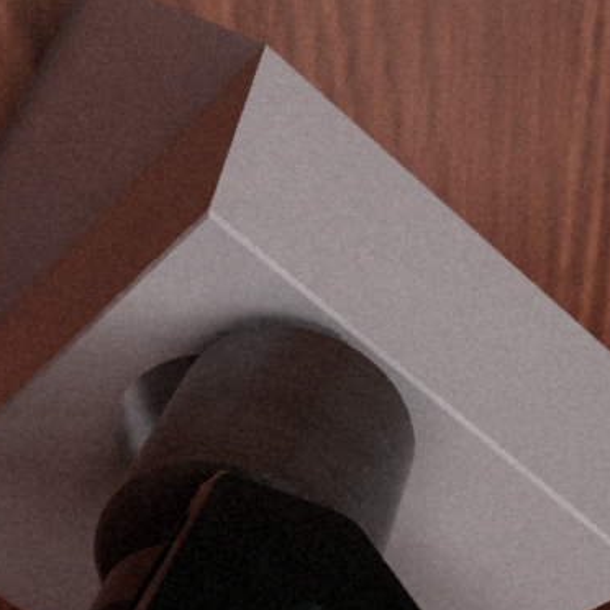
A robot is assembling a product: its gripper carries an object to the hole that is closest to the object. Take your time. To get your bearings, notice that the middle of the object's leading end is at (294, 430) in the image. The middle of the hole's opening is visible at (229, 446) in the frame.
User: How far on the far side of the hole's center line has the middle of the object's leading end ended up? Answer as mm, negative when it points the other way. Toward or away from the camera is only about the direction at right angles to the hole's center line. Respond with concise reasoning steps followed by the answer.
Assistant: Leading end at (294, 430), hole at (229, 446)
Gap along the axis ≈ 5.8 mm
Pushed straight in, it lands at (302, 395)
Its miss has a component of 66.9 px toward the camera
Scale that way ≈ 6.69 px/mm
Offset = 66.9 / 6.69 = 10.0 mm
=> -10.0
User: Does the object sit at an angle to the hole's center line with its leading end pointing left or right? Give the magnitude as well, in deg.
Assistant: right, 7°
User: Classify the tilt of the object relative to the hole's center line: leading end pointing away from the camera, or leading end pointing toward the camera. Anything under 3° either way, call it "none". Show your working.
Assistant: If it were straight, the object would be seen about 43° from end-on
It's seen about 36° from end-on
Its tail end leans 43 - 36 = 7° toward the camera, so its leading end points away from the camera
=> away
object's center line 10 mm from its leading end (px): (270, 484)
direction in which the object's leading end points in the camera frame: [0.28, -0.55, 0.78]
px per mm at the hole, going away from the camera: 6.4
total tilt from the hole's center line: 10°
